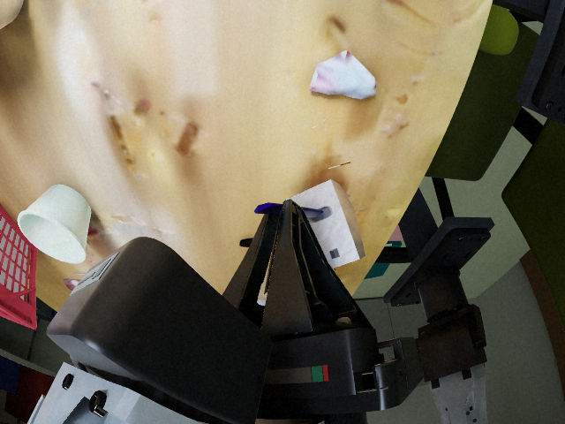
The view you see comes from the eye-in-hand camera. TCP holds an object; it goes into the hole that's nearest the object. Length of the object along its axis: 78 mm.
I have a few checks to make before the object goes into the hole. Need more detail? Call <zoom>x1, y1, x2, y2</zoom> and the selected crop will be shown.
<zoom>290, 150, 390, 250</zoom>
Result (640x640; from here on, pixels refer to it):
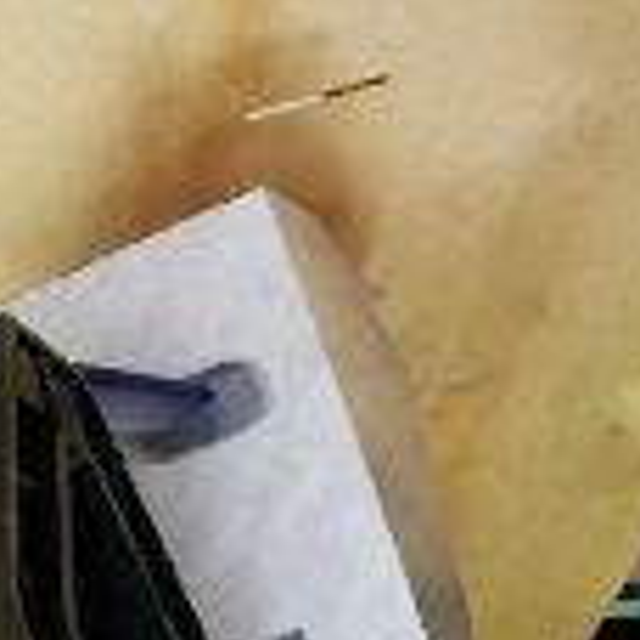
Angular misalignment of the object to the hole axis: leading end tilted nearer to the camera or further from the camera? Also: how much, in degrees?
nearer, 3 degrees
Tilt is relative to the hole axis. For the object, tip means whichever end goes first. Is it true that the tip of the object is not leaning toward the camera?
No
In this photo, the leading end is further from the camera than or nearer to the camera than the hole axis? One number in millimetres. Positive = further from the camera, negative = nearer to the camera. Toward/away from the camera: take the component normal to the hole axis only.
0.7
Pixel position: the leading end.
(185, 409)
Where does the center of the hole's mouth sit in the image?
(197, 409)
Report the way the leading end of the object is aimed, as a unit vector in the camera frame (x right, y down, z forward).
[0.49, 0.05, 0.87]
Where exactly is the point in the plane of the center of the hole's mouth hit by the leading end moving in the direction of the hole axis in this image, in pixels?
(192, 410)
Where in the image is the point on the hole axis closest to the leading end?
(191, 408)
